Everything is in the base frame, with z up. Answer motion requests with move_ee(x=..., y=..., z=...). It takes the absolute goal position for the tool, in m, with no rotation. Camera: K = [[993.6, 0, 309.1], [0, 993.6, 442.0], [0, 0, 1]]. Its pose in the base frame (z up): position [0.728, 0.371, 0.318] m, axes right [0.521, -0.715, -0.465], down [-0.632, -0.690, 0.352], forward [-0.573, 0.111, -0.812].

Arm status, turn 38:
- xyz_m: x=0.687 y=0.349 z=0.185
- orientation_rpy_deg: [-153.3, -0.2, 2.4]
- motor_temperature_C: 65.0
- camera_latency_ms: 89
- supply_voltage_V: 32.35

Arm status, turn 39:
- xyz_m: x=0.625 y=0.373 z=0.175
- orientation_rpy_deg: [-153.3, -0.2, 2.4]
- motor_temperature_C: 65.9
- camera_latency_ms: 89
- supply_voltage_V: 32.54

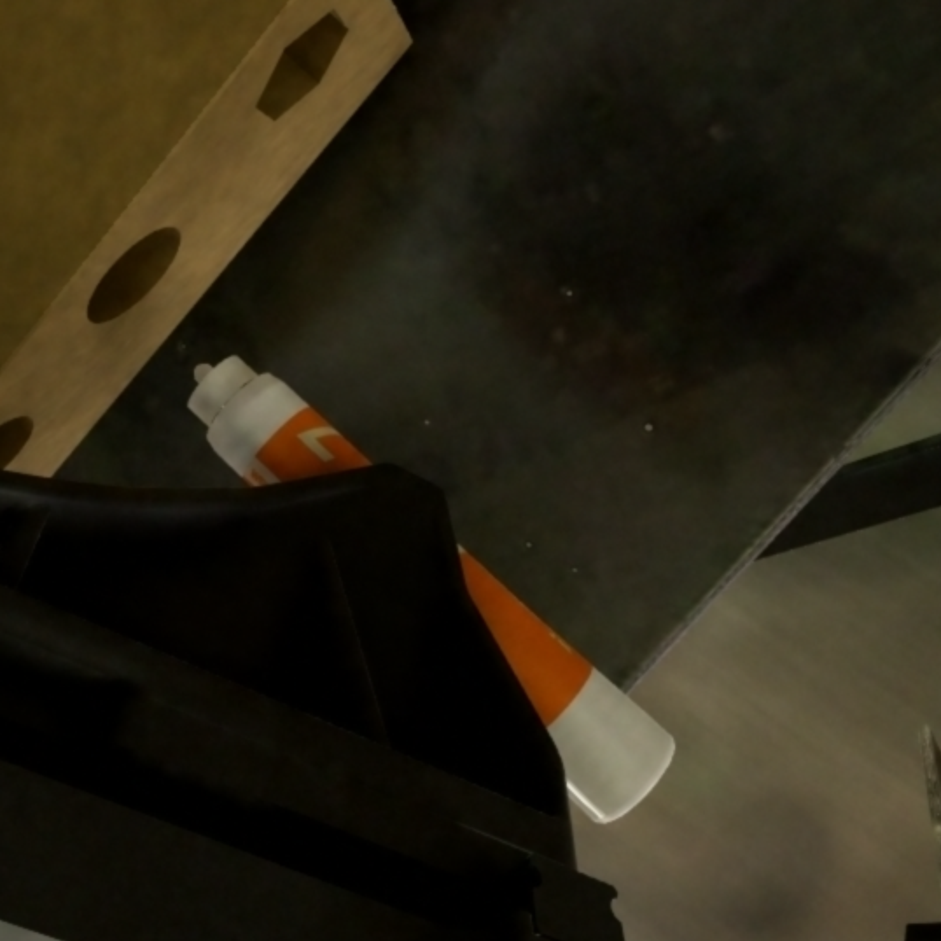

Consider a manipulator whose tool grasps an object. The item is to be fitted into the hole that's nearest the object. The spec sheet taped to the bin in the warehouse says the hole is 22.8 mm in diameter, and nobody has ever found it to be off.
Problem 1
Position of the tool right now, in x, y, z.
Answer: x=0.625 y=0.373 z=0.175
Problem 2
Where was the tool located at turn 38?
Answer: x=0.687 y=0.349 z=0.185
